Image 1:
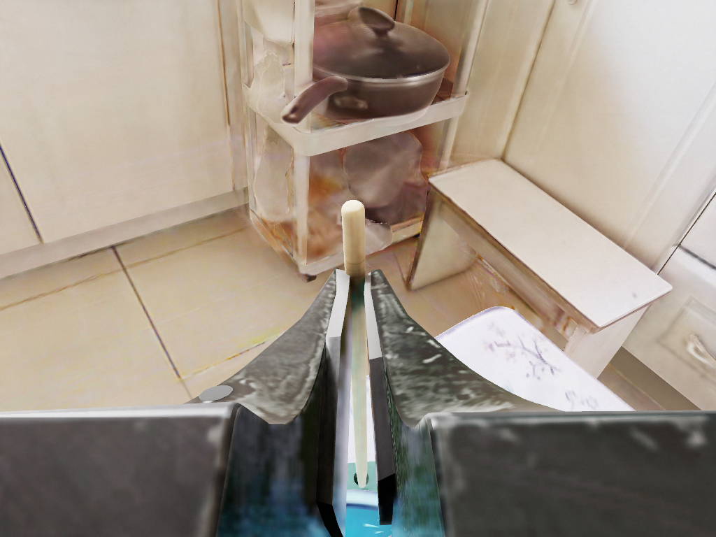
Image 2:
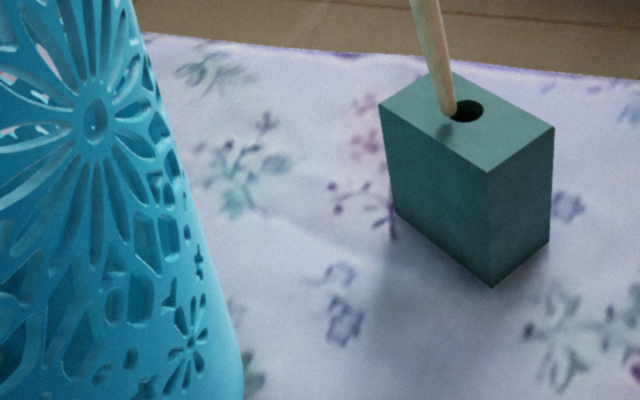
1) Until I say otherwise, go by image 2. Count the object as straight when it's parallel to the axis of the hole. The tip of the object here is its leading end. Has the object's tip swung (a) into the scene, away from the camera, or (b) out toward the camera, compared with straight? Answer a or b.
b
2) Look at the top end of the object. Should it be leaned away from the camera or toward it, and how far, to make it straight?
Toward the camera, 3 degrees
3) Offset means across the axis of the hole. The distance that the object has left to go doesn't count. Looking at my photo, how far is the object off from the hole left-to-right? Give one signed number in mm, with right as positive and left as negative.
-3.6 mm
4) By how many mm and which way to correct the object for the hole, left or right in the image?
3.6 mm right
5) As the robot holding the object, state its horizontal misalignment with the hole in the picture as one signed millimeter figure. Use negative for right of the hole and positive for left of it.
+3.6 mm
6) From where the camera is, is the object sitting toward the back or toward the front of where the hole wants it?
front
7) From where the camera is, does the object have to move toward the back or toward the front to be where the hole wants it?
back
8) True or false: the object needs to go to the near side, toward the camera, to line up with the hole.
False
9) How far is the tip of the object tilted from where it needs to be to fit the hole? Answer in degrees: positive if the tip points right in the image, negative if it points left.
+7°
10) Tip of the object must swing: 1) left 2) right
1
